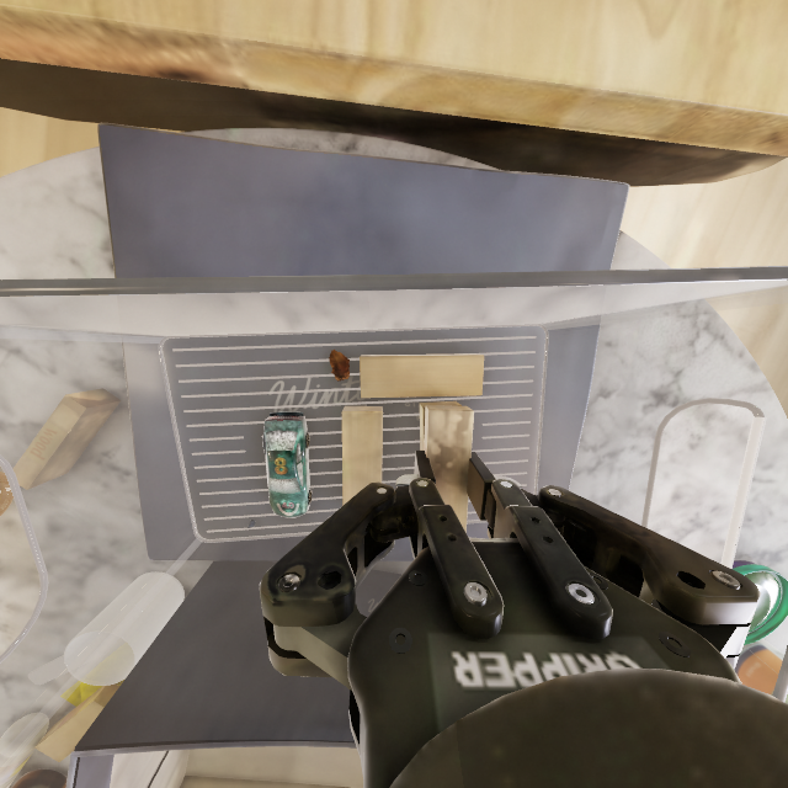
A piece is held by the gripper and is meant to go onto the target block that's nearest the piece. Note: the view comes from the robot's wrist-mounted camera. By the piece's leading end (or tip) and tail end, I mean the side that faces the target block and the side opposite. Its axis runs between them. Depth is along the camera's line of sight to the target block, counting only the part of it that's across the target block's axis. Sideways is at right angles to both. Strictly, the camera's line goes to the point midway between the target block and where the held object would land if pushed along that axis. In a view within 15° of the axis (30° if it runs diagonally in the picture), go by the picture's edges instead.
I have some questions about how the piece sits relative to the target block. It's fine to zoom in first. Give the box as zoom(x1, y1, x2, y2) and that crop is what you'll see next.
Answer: zoom(330, 340, 550, 560)
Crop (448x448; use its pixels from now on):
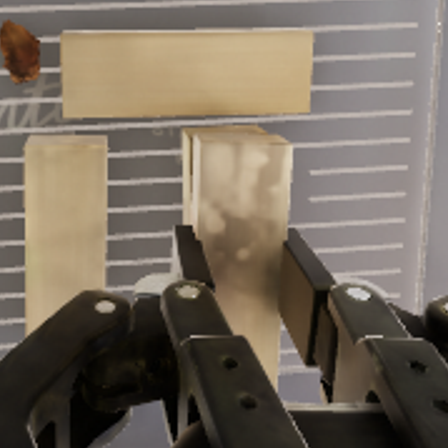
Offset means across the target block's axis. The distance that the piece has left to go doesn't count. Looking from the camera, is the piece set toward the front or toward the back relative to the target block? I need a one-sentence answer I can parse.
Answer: It is set toward the front.
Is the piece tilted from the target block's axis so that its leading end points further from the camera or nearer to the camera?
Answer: further
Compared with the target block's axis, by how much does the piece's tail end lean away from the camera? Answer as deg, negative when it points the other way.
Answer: -4
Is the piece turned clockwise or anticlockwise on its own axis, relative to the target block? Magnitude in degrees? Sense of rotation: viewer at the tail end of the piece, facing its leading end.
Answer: clockwise, 4°
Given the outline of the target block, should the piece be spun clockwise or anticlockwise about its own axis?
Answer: anticlockwise
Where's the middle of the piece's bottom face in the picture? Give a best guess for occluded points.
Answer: [230, 254]
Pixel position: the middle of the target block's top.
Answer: [229, 251]
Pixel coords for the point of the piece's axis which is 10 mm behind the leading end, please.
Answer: [236, 268]
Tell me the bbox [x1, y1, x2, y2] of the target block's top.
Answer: [187, 133, 271, 360]
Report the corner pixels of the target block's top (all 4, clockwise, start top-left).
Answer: [187, 137], [271, 133], [268, 355], [191, 360]
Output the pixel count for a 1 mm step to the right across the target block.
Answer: 3.1
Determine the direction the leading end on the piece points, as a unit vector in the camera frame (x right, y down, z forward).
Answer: [-0.02, -0.13, 0.99]
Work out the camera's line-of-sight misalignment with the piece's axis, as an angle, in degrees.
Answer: 25°
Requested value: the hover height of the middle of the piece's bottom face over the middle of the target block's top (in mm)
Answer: 6.4 mm
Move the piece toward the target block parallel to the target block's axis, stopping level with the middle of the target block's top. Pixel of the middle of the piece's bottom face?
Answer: [225, 245]
